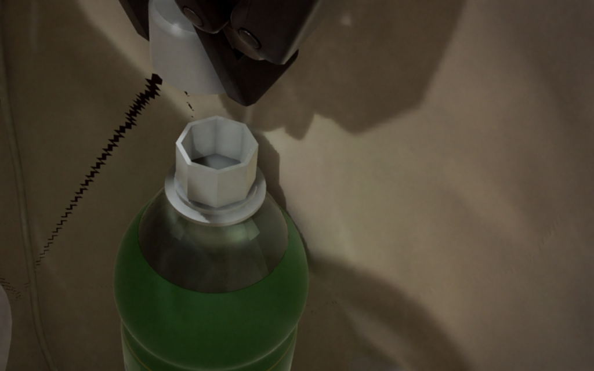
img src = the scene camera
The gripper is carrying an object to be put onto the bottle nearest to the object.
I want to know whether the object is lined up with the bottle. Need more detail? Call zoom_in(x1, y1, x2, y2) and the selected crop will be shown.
zoom_in(70, 0, 310, 240)
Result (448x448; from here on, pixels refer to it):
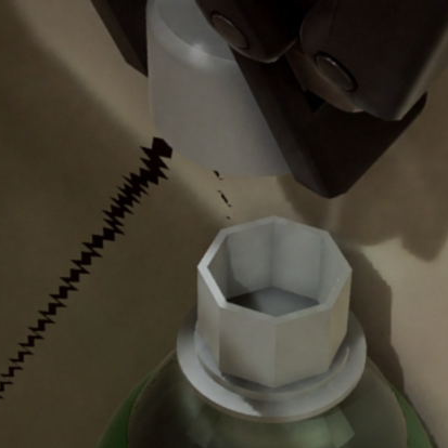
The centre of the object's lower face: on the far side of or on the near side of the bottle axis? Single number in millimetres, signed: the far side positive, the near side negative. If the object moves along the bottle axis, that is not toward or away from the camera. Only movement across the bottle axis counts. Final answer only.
-1.6
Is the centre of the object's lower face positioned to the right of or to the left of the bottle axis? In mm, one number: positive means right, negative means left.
-4.1
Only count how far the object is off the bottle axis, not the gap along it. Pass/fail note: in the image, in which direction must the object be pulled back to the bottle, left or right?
Right
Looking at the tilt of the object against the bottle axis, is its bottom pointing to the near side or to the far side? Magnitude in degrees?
2° to the far side
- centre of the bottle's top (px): (275, 267)
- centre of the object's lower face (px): (254, 104)
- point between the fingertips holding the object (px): (269, 81)
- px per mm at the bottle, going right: 6.2
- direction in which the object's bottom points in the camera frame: [-0.10, 0.65, 0.75]
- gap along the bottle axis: 34.7 mm
